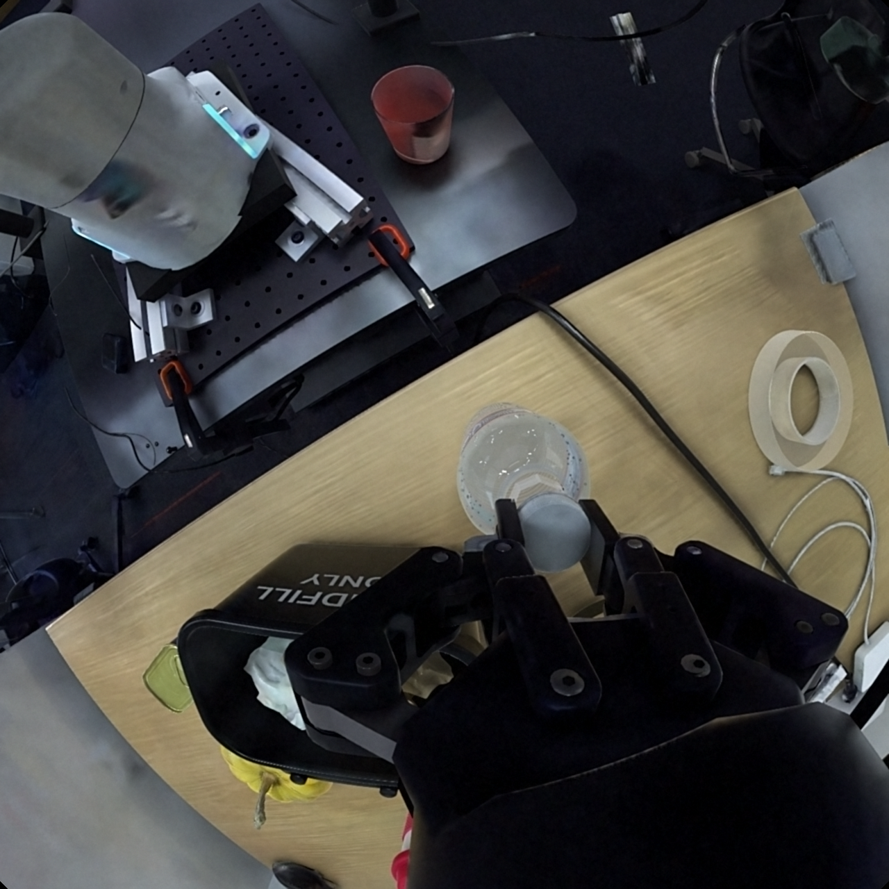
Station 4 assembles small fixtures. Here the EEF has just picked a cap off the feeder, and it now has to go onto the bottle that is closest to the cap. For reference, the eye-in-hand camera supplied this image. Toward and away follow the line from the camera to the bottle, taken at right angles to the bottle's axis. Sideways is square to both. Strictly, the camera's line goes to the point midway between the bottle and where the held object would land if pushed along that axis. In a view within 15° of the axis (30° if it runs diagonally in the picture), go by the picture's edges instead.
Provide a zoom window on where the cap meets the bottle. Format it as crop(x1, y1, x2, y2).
crop(480, 450, 620, 590)
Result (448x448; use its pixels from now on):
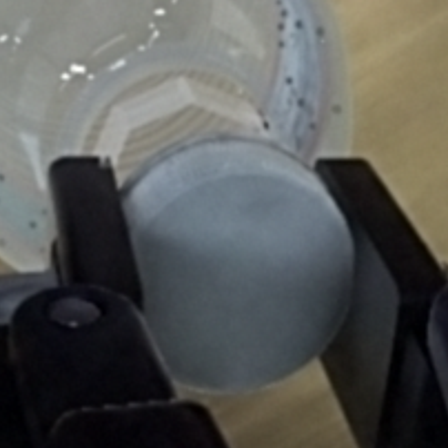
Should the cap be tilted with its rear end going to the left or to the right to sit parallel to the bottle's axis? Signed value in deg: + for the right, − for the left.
0
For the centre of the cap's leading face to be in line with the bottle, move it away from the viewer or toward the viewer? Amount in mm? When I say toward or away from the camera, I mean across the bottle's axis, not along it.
7.6 mm toward
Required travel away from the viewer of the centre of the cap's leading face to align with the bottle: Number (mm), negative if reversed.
-7.6
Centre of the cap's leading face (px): (219, 248)
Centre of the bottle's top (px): (190, 189)
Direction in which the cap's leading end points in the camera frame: [0.05, -0.13, 0.99]
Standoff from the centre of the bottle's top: 2.0 mm
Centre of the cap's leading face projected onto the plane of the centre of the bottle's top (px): (216, 243)
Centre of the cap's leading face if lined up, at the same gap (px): (193, 194)
